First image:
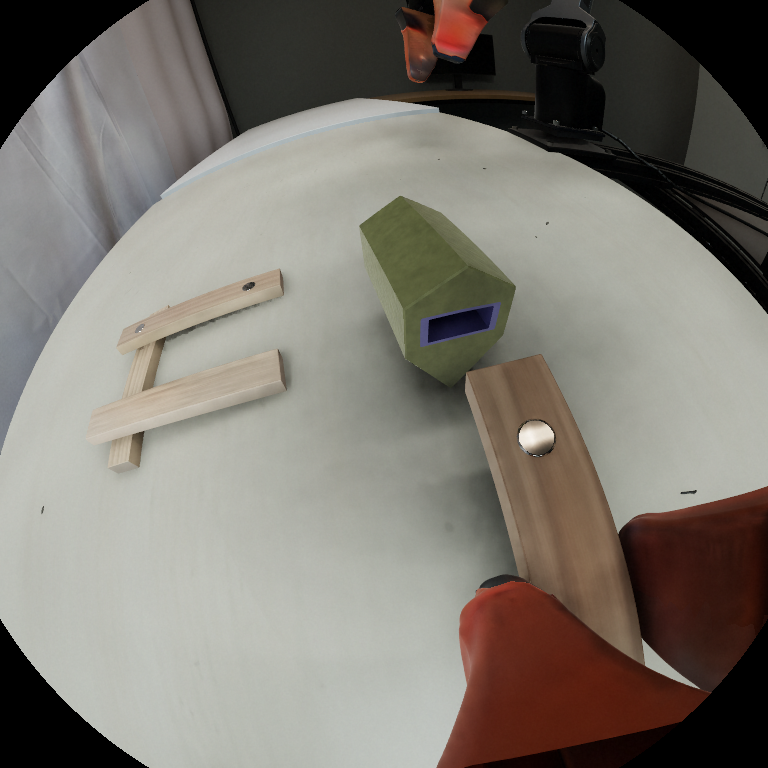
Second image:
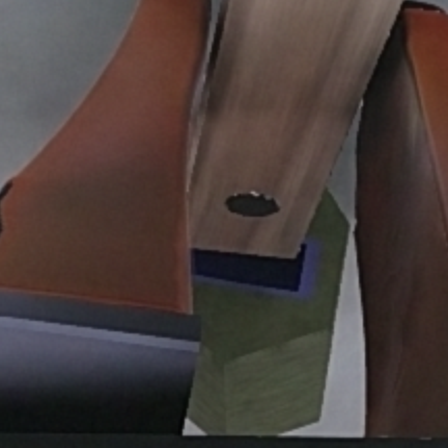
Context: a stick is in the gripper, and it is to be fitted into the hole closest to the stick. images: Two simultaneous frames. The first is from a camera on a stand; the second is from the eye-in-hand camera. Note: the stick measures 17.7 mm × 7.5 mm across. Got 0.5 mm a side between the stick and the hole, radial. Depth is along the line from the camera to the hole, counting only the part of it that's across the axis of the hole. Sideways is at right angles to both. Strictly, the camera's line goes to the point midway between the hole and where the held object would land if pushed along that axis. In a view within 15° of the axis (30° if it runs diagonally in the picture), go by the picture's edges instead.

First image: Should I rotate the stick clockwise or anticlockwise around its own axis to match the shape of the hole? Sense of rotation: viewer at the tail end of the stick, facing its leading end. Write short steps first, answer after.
Across its leading end, its midline runs from (464, 380) to (538, 363)
Matched to the hole, that would run from (465, 378) to (537, 365)
So it's rolled about 6° anticlockwise
Answer: clockwise

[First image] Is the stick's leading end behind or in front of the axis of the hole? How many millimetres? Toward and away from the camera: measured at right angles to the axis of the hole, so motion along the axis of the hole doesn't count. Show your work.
The first image: leading end at (502, 371), hole at (461, 323)
The second image: leading end at (236, 230), hole at (244, 258)
Let g be the gap along the axis, d the offset away from the first image's camera, and s the offset to the right in the first image
s ≈ 2.4 mm
In the first image it looks 13.6 mm out along the axis: 0.78 g + 0.63 d - 0.01 s = 13.6
In the second image it looks 4.0 mm out along the axis: 0.39 g + 0.87 d - 0.32 s = 4.0
Solving: g = 20.4 mm, d = -3.7 mm
Answer: in front, 3.7 mm

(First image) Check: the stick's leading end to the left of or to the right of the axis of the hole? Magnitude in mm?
right, 2.4 mm
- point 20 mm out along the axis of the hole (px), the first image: (496, 382)
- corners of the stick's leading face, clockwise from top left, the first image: (465, 370), (541, 352), (534, 372), (464, 390)
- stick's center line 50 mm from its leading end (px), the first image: (581, 607)
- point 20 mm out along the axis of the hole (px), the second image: (244, 206)
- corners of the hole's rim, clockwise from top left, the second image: (191, 225), (306, 243), (298, 292), (181, 273)
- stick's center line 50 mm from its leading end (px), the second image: (287, 64)
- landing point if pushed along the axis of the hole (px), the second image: (237, 282)
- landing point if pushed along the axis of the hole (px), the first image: (463, 311)
